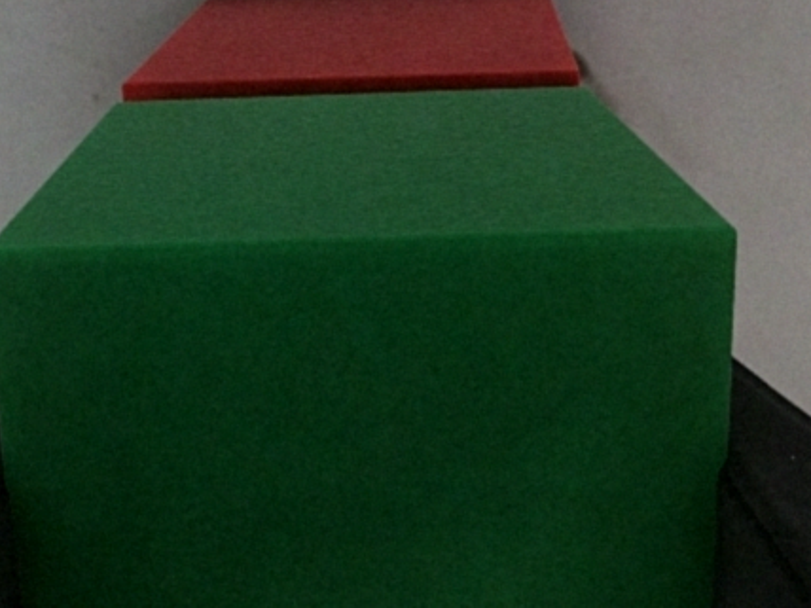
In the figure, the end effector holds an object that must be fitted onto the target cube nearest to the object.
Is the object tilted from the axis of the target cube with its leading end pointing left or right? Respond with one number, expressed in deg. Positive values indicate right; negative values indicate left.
-4
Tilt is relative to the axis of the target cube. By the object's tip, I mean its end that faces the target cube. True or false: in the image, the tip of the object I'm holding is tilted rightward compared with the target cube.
False
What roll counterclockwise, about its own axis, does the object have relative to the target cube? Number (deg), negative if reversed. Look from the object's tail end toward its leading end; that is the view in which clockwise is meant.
-1
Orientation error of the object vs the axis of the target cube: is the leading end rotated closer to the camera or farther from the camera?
Farther
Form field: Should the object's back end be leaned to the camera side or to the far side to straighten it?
The back end should be leaned 5° to the far side.
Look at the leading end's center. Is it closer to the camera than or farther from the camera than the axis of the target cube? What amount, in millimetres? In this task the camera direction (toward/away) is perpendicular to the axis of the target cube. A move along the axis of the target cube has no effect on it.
Farther, 0.5 mm
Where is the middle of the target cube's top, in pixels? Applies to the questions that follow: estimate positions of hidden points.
x=355, y=288
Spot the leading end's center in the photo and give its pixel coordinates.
x=357, y=315
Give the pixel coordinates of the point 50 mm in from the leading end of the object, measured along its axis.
x=367, y=577
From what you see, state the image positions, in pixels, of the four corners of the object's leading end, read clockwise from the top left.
x=113, y=101, x=587, y=85, x=581, y=513, x=147, y=525
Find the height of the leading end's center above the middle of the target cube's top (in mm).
5.7 mm
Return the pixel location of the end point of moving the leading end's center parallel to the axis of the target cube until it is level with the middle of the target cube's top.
x=360, y=293
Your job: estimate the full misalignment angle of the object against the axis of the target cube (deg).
7°
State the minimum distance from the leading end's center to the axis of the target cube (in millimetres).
0.8 mm
